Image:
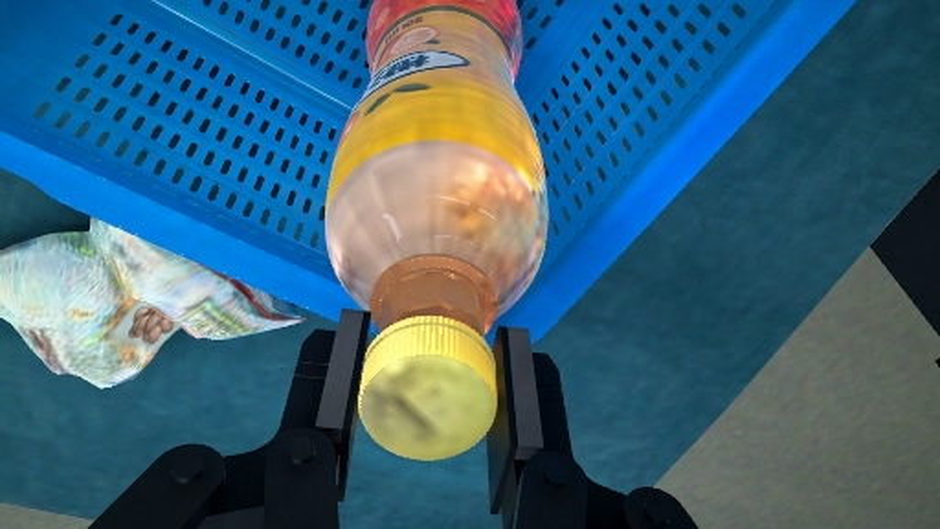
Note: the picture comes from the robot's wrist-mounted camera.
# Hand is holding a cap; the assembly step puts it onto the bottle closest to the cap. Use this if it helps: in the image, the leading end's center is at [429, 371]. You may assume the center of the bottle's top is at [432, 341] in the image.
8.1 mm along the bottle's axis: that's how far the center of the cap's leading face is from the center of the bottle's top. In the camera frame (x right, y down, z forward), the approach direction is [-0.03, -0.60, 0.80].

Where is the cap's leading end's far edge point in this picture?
[428, 424]

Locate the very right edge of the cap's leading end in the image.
[495, 372]

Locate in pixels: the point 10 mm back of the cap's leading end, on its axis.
[428, 399]

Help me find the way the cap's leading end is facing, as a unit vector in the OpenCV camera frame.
[-0.04, -0.47, 0.88]

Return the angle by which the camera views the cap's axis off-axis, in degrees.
35.9 degrees

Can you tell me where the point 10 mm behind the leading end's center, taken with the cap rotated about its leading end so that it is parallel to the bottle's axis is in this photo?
[428, 404]

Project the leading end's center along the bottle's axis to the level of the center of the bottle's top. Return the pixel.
[429, 347]

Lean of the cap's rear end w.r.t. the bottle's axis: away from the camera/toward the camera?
Toward

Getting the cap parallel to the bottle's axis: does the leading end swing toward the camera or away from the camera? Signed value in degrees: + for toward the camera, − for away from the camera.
+8.9

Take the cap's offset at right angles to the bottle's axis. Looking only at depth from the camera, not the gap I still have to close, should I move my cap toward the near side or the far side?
Toward the near side.
